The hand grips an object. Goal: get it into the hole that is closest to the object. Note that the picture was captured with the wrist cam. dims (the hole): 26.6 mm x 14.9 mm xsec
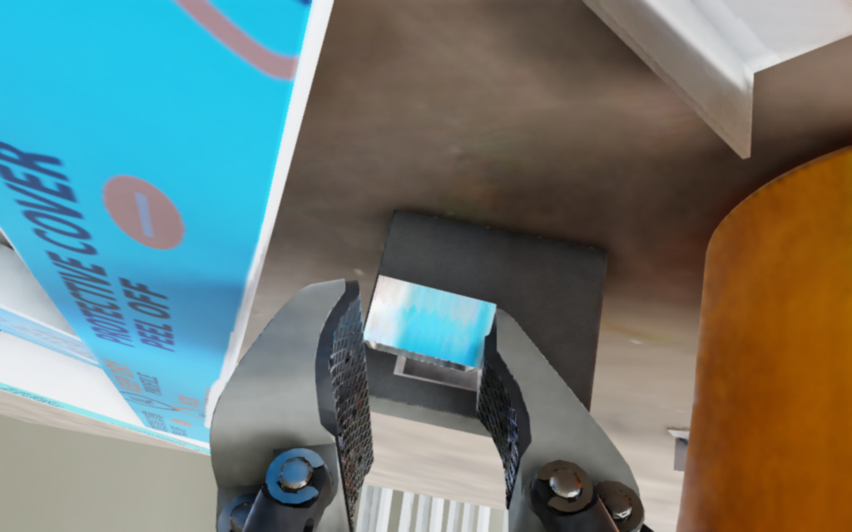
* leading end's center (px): (426, 333)
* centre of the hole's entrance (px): (452, 356)
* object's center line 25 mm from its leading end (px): (428, 321)
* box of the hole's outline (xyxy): [397, 320, 506, 393]
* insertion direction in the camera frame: [-0.01, 0.40, 0.92]
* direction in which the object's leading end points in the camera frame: [-0.01, 0.19, 0.98]
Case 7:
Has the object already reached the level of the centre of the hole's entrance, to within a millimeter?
no
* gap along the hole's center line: 17.2 mm
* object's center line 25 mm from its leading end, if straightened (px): (427, 296)
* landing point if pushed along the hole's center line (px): (426, 352)
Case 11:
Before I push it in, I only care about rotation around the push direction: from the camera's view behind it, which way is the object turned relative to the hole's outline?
Clockwise
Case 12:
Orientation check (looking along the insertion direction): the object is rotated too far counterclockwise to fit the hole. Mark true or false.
False
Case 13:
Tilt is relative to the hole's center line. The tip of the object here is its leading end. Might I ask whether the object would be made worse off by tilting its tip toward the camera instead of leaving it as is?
No
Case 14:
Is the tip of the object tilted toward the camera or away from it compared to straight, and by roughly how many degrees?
Away from the camera, 12°
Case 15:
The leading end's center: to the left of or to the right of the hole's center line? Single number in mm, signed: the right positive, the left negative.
-7.2
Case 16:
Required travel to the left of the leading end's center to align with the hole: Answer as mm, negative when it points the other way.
-7.2
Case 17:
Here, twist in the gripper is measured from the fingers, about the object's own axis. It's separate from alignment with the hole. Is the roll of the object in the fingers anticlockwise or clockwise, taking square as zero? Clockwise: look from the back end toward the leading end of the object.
clockwise
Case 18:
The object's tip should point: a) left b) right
b
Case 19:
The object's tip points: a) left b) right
a
